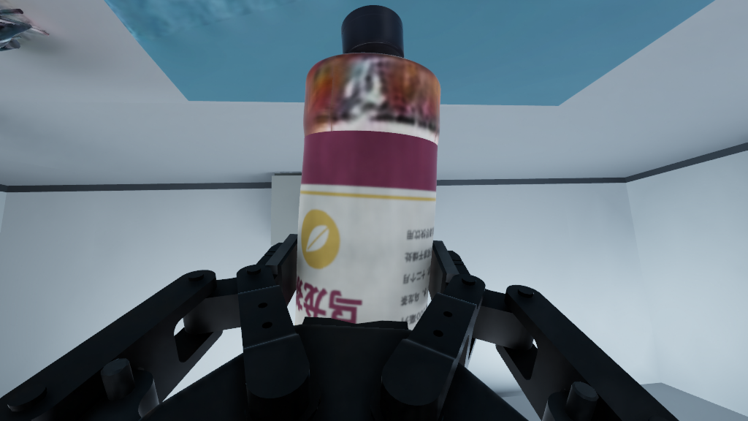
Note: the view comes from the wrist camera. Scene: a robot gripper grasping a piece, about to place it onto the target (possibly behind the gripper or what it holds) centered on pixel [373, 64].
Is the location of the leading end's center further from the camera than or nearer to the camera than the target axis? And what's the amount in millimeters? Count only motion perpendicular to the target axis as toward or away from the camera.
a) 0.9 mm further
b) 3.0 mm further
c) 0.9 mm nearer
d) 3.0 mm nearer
d
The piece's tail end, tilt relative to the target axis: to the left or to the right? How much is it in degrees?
Left, 6°
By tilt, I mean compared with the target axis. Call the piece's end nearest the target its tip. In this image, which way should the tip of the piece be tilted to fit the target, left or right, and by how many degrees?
Left, 6 degrees
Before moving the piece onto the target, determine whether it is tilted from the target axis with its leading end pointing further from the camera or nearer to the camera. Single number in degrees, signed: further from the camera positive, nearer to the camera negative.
-12
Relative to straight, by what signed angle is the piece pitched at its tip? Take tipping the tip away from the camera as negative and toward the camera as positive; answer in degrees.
+12°
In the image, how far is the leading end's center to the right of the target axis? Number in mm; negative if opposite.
-0.4
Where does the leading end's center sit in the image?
[373, 79]
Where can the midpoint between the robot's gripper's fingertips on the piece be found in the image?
[365, 254]
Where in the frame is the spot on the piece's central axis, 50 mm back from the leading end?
[367, 184]
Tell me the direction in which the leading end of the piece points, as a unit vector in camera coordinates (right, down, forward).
[0.06, -1.00, -0.06]
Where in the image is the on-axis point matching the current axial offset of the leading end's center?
[374, 82]
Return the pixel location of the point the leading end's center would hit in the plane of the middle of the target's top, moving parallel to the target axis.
[372, 60]
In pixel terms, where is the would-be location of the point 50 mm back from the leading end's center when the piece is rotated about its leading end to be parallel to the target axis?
[377, 180]
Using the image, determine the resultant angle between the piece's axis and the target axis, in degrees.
13°
